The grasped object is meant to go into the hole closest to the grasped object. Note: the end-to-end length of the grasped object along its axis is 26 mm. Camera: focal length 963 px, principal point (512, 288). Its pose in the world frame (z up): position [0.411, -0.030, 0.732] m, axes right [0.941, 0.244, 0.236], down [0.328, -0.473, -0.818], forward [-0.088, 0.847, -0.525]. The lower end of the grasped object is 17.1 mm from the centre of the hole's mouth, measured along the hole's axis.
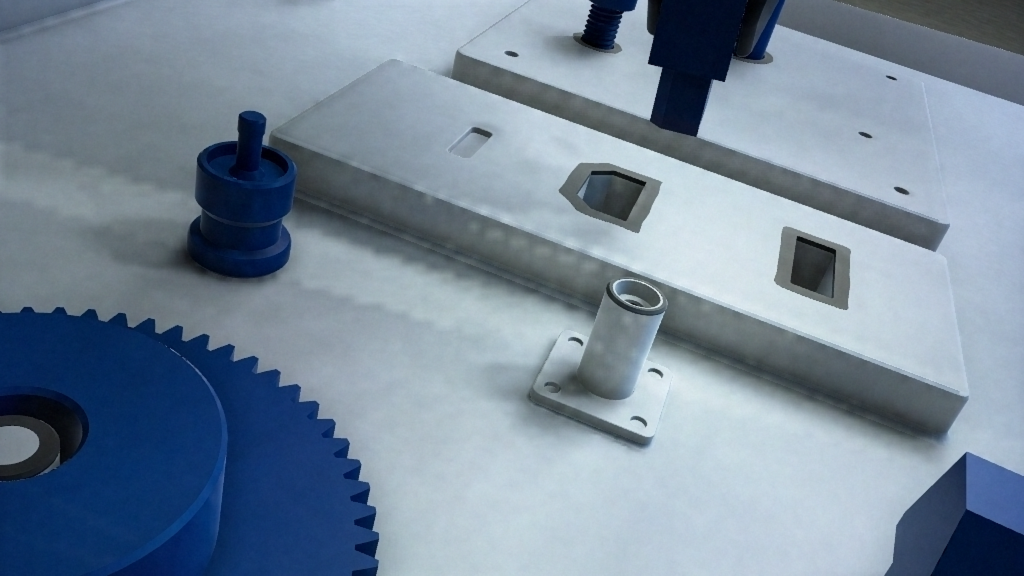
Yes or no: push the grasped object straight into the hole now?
No. Swing the grasped object's top 5° right, pivoting on its lower end. Move the grasped object 7 mm left. Then push it straight in.
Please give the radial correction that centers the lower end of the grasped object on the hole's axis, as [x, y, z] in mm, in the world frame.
[-6.5, -0.4, 0.0]
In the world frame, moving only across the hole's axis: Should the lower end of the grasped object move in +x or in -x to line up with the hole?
-x
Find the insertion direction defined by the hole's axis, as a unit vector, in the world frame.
[0.00, 0.00, -1.00]
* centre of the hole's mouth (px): (611, 192)
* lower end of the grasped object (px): (678, 114)
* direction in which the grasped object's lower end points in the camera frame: [-0.15, 0.84, 0.52]
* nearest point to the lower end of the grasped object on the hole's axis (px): (640, 103)
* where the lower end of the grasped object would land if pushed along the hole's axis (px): (646, 202)
